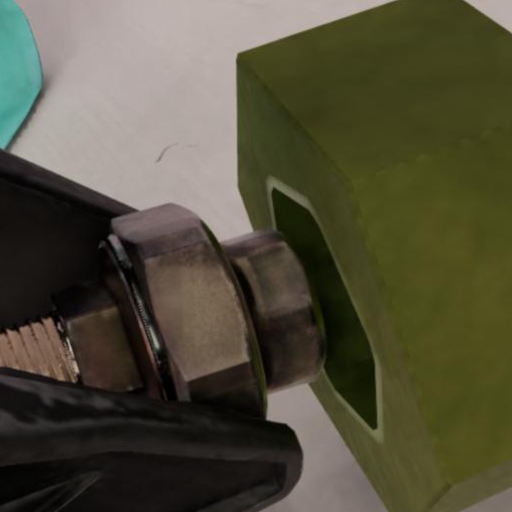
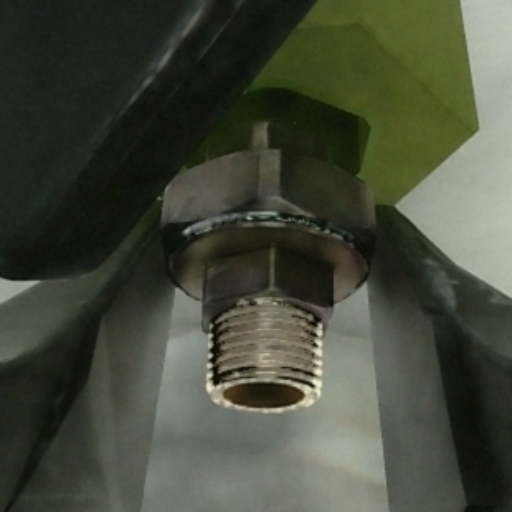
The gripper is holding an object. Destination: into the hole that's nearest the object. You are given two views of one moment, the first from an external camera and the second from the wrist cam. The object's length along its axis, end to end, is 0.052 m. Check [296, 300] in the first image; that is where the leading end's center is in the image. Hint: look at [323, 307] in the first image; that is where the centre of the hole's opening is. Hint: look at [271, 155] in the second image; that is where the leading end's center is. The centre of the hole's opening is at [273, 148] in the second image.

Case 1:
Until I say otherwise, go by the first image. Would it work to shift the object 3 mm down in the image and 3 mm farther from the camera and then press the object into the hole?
Not yet. Swing the object's tail end 4° down in the image and 5° farther from the camera, pivoting on its leading end. Then make that move, and slide it straight in.
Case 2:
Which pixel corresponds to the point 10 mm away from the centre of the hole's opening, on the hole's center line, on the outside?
[269, 329]
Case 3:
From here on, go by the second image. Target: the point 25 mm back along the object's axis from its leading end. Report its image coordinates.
[268, 258]
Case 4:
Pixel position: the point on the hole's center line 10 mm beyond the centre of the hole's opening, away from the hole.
[272, 187]
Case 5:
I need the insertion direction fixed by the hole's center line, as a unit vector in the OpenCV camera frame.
[0.01, -0.86, 0.51]
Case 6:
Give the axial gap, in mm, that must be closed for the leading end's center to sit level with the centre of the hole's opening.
4 mm
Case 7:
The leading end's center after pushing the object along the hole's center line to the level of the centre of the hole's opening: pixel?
[271, 138]
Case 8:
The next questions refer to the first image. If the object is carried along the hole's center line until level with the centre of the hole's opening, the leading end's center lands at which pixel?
[320, 291]
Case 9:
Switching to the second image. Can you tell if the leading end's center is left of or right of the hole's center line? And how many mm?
0 mm
